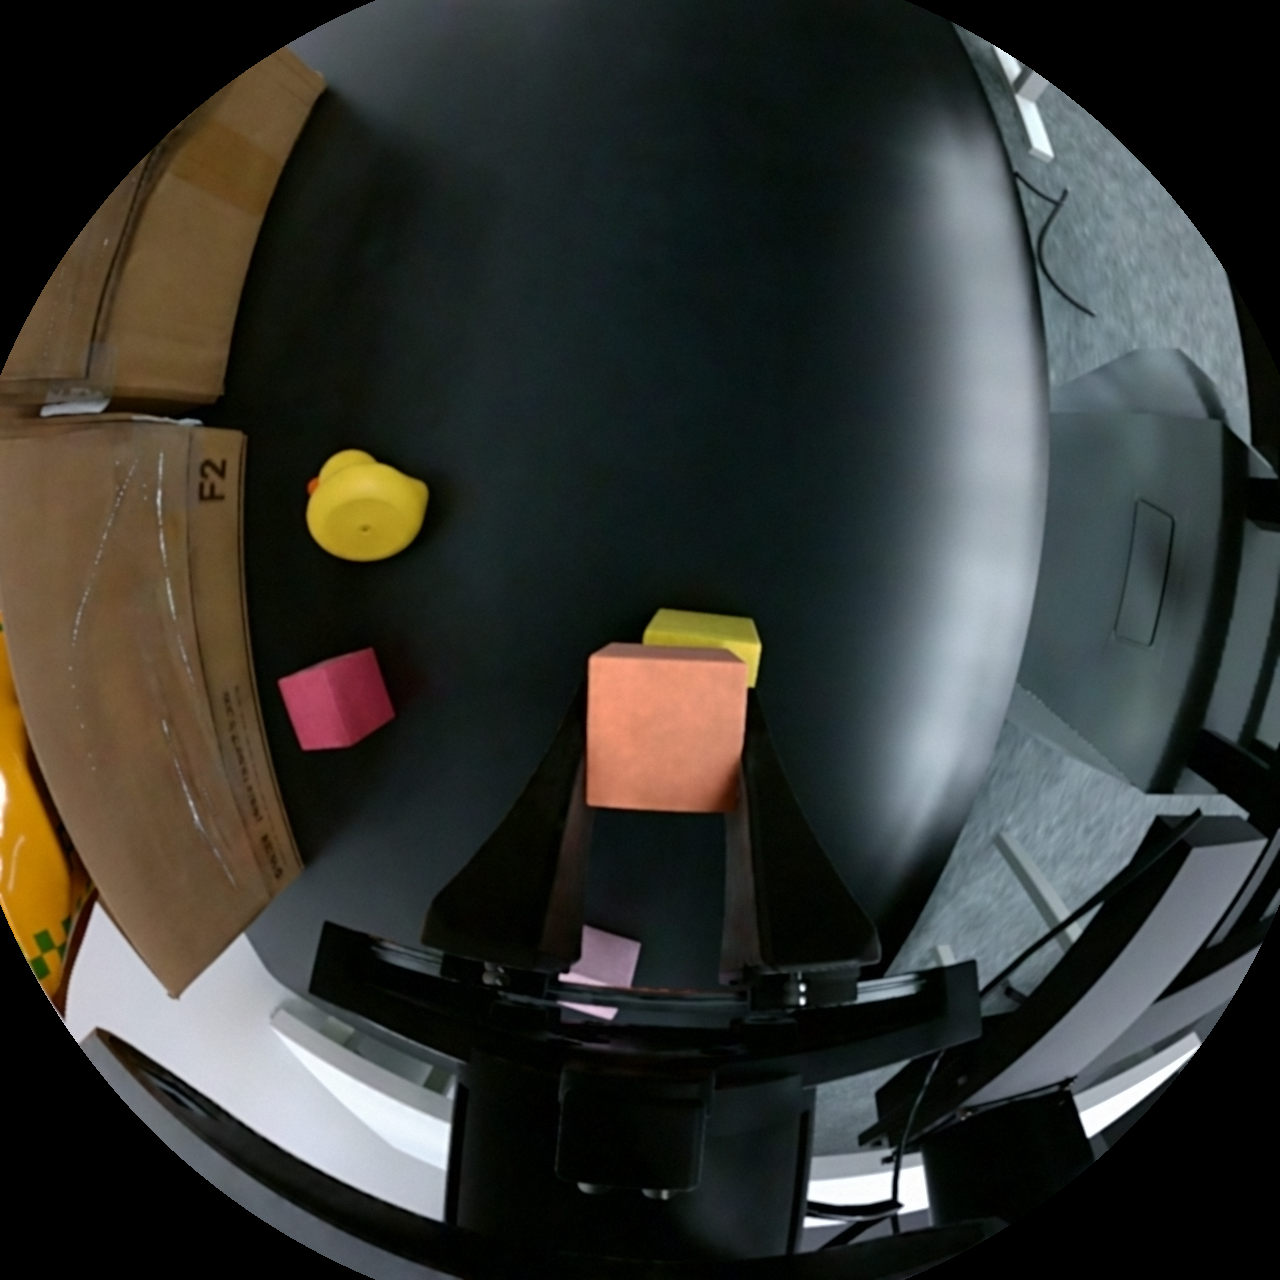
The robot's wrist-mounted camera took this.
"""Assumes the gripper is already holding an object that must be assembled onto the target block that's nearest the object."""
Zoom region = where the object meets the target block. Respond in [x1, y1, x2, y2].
[510, 540, 840, 870]
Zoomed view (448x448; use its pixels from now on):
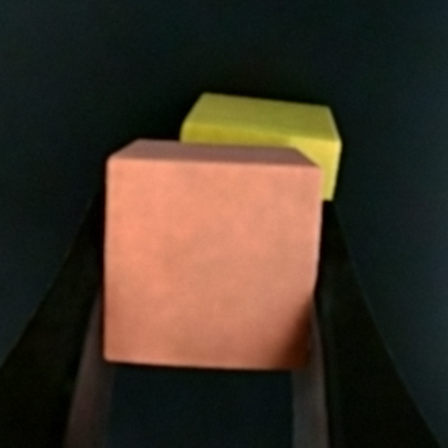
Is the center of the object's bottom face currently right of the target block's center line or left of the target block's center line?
Left
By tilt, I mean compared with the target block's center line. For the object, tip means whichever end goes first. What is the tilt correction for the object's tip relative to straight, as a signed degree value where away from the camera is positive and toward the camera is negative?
-11°
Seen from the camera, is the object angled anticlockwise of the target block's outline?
Yes
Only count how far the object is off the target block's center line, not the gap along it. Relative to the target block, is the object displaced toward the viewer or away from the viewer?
Away from the viewer
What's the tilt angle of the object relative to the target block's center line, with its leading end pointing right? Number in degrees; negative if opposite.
-4
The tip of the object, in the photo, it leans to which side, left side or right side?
left
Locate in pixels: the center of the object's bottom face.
(213, 224)
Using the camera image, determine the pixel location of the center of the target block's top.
(251, 206)
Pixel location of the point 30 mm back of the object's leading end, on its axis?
(211, 262)
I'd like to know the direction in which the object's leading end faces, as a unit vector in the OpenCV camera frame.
[0.06, -0.08, 1.00]
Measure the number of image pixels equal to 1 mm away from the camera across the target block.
4.2
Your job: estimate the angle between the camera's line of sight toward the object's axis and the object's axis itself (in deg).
12°
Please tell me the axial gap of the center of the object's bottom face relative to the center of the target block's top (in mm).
6 mm
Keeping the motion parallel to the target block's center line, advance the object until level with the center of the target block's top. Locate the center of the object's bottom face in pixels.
(216, 214)
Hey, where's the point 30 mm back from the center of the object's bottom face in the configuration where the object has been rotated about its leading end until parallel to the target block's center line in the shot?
(193, 290)
